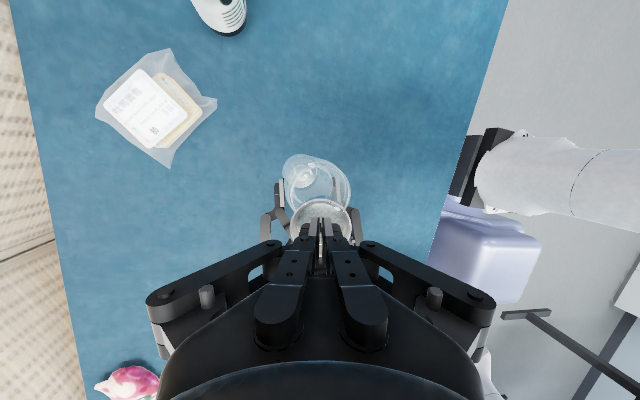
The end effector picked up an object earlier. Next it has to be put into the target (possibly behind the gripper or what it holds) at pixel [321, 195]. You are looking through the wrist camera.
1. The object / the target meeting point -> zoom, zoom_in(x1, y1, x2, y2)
zoom_in(250, 150, 400, 300)
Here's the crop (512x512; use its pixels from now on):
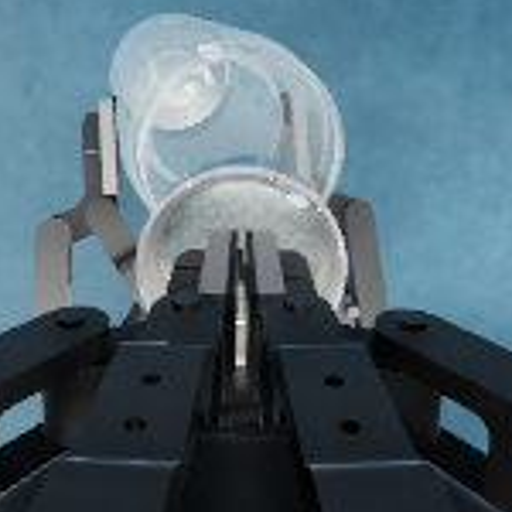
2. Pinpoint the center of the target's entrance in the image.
(242, 154)
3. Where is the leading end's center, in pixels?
(241, 238)
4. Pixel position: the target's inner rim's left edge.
(147, 159)
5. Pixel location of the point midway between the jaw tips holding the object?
(241, 280)
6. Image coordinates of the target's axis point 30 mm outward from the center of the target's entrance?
(268, 184)
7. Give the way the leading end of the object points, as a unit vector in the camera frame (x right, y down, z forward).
[0.01, -0.25, 0.97]
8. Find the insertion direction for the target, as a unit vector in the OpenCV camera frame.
[-0.20, -0.27, 0.94]
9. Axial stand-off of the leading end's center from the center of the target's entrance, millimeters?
Can't tell exactly from this far: roughly 7 to 27 mm. A closer look would settle it.
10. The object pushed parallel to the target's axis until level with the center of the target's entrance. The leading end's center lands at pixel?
(231, 219)
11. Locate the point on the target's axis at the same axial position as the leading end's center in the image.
(254, 168)
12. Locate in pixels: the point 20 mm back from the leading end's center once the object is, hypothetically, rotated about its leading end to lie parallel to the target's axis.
(258, 268)
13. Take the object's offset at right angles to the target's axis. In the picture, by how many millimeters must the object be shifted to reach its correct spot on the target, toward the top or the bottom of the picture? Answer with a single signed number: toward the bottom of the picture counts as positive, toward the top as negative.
-19 mm
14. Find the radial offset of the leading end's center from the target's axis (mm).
20
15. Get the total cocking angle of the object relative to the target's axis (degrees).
12.1
